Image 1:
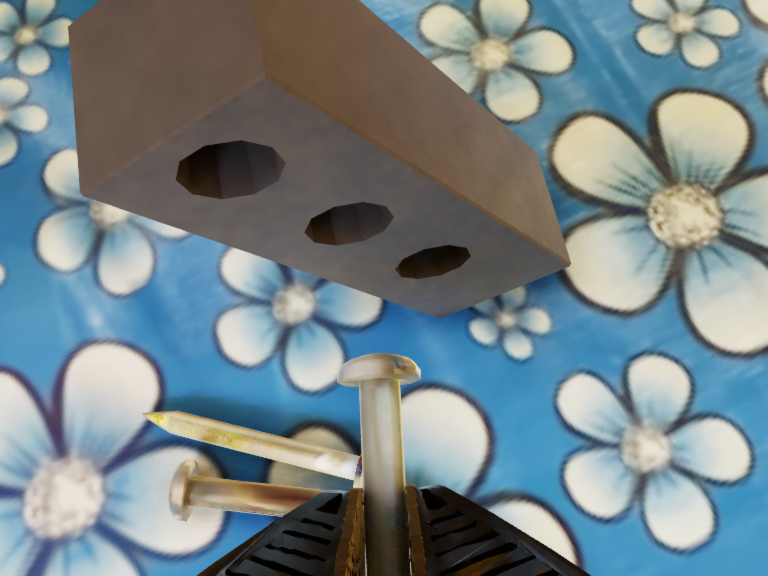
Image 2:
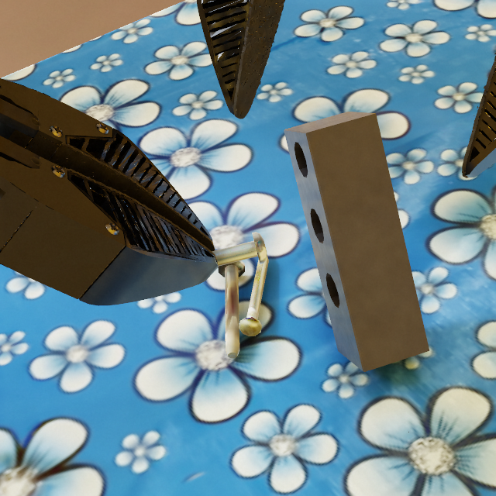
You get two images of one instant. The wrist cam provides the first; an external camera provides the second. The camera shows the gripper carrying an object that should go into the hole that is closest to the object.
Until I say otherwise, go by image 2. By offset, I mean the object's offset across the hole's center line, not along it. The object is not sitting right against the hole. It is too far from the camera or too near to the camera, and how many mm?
Too far from the camera, by 1.3 mm.

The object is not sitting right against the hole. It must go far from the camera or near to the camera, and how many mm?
Near to the camera, by 1.3 mm.

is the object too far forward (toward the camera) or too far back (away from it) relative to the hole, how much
too far back, 1.3 mm

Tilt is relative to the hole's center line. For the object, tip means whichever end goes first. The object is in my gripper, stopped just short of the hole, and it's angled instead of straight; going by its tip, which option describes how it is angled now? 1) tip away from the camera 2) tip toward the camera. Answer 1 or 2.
2

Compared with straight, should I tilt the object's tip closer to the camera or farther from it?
Farther from the camera.

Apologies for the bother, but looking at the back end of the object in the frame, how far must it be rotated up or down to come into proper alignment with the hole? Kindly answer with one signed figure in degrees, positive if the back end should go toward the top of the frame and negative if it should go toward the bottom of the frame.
-2°

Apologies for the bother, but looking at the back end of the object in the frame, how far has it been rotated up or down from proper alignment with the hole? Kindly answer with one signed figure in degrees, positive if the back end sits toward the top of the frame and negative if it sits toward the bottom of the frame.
+2°

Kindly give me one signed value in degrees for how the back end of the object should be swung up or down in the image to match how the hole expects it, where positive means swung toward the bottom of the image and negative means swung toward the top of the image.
+2°

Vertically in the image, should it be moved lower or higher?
Higher

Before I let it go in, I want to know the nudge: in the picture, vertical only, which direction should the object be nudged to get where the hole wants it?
Up
